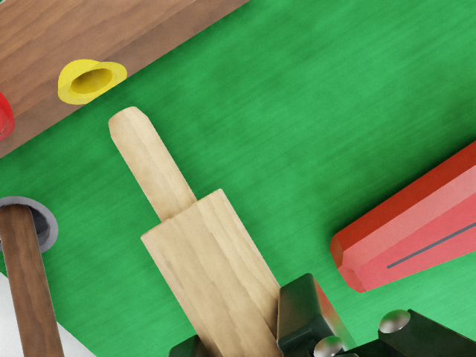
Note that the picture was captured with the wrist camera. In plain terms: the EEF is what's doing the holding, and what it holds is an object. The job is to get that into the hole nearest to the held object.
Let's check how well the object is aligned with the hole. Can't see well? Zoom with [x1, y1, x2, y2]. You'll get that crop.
[20, 0, 270, 250]
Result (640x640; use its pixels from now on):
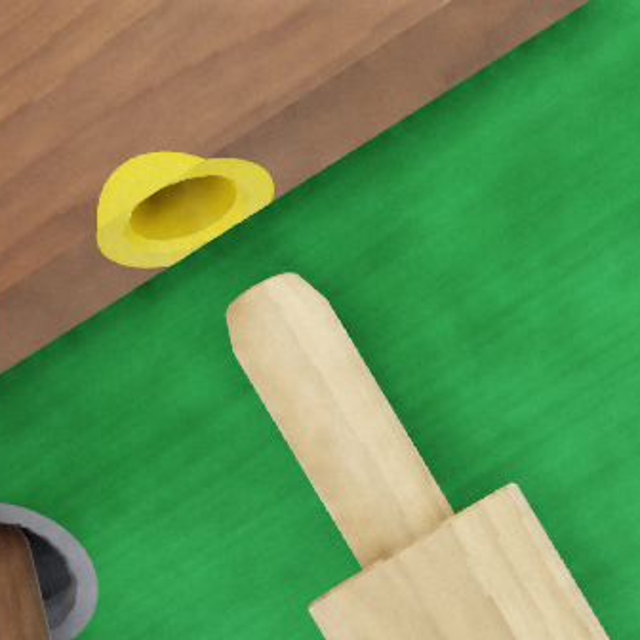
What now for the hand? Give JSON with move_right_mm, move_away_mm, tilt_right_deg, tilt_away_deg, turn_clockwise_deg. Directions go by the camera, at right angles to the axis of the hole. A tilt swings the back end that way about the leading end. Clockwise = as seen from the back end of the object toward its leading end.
{"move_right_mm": -2.6, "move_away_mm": 0.5, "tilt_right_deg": -6, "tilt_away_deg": -12, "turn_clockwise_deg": 0}
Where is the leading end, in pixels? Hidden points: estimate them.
(260, 292)
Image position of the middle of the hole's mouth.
(186, 214)
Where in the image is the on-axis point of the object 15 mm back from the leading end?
(362, 463)
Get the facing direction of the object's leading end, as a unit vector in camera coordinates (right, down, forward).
[-0.51, -0.86, 0.01]
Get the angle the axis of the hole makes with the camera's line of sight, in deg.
61
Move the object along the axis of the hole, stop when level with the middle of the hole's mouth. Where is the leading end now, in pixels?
(217, 198)
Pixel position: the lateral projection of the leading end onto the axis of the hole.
(228, 308)
